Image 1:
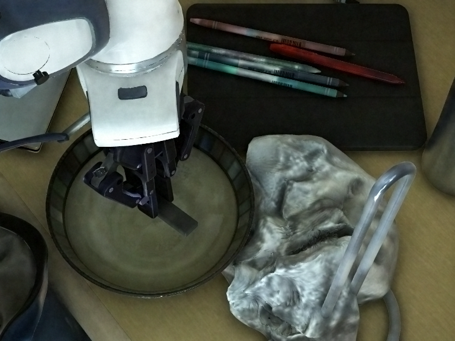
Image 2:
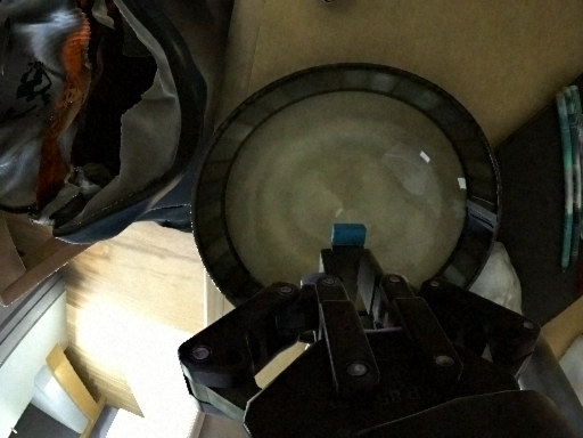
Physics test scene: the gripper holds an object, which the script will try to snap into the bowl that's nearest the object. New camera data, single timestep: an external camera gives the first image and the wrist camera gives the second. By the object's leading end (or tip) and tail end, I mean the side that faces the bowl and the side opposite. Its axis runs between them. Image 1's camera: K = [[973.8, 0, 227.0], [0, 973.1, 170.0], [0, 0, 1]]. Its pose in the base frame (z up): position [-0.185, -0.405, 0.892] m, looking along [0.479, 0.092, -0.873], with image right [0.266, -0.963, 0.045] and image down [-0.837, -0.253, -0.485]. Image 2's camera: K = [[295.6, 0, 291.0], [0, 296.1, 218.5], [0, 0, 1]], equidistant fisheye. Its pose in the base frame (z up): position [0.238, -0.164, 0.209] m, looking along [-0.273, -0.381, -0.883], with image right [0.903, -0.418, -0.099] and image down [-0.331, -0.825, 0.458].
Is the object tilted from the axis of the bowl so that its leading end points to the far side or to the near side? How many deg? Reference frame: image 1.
near side, 7 degrees
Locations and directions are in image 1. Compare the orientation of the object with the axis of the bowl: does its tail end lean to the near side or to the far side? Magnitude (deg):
far side, 7 degrees
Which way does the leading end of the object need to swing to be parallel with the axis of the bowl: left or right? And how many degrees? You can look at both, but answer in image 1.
left, 1 degree
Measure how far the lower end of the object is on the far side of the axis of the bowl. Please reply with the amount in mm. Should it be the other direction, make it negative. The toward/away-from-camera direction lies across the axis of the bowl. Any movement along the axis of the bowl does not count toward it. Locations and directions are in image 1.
-17.0
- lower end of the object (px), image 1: (163, 210)
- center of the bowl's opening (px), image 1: (150, 199)
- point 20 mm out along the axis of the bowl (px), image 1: (150, 189)
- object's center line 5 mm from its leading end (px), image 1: (163, 208)
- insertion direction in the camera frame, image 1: [-0.04, 0.49, 0.87]
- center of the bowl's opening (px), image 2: (351, 241)
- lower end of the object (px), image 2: (343, 277)
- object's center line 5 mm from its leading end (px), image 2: (344, 281)
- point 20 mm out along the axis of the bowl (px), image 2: (354, 261)
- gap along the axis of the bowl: 8.3 mm
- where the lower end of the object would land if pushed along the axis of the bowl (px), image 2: (342, 269)
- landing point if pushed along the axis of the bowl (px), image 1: (164, 214)
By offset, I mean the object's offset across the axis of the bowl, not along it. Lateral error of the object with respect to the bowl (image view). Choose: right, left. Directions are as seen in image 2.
Left
